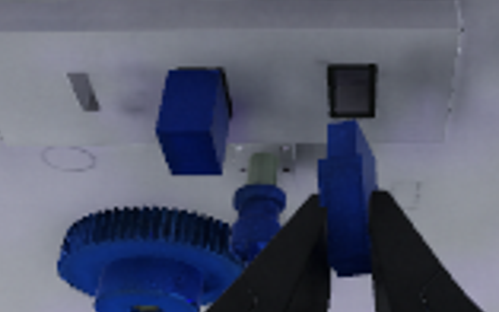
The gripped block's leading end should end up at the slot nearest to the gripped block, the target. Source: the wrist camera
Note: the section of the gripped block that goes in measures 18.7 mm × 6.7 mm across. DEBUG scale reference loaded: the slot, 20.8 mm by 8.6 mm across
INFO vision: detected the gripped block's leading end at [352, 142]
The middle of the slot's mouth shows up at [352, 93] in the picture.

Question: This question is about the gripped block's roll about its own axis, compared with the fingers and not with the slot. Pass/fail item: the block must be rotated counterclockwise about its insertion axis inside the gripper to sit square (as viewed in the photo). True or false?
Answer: False

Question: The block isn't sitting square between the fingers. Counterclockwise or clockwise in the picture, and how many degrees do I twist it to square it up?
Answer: Clockwise, 11°

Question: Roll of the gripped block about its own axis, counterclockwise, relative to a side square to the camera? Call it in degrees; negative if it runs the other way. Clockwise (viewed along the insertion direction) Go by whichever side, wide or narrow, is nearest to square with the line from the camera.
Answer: 15

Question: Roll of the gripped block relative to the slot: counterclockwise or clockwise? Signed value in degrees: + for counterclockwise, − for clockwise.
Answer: 15

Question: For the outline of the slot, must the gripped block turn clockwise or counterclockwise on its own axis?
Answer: Clockwise

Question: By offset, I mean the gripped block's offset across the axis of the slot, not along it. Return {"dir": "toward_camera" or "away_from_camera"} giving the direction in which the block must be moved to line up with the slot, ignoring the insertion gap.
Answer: {"dir": "away_from_camera"}

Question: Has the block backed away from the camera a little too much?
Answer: No

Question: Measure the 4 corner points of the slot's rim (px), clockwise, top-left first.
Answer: [333, 68], [370, 68], [369, 115], [335, 115]

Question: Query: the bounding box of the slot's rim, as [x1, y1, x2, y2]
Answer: [333, 68, 370, 115]

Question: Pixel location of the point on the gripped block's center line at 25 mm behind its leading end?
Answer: [353, 259]

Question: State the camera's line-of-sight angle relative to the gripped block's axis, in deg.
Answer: 61 degrees

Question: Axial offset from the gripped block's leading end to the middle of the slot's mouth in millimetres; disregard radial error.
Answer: 14.3 mm

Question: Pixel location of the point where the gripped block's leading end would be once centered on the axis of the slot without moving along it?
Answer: [352, 149]

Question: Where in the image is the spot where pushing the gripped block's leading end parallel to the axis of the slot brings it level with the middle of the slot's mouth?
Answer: [352, 86]
